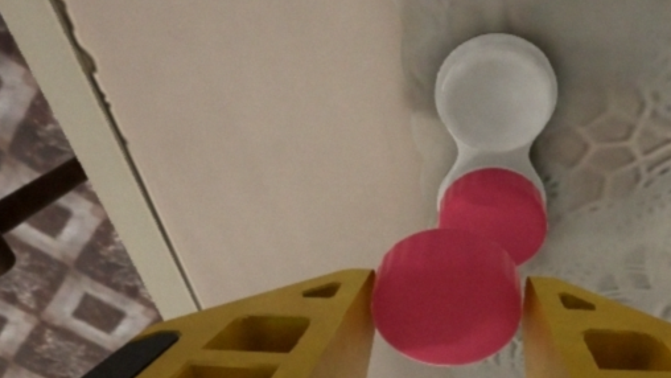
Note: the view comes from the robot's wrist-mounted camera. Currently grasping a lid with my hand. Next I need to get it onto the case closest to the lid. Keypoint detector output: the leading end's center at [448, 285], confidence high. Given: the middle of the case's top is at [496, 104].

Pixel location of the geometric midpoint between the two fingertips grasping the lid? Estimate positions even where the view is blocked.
[447, 292]

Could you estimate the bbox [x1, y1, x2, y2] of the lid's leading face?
[376, 226, 520, 336]

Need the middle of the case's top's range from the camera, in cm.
11.9 cm

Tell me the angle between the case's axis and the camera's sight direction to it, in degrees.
24°

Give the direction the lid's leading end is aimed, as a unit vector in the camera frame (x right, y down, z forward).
[0.02, -0.47, 0.88]

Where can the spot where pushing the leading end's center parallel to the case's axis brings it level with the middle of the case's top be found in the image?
[453, 189]

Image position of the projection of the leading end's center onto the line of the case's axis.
[505, 183]

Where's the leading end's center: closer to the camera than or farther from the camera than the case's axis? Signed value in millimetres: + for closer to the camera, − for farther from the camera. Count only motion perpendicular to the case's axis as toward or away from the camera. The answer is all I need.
-23.5

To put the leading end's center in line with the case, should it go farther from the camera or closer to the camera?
Closer

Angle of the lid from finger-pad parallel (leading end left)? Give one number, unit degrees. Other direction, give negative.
0
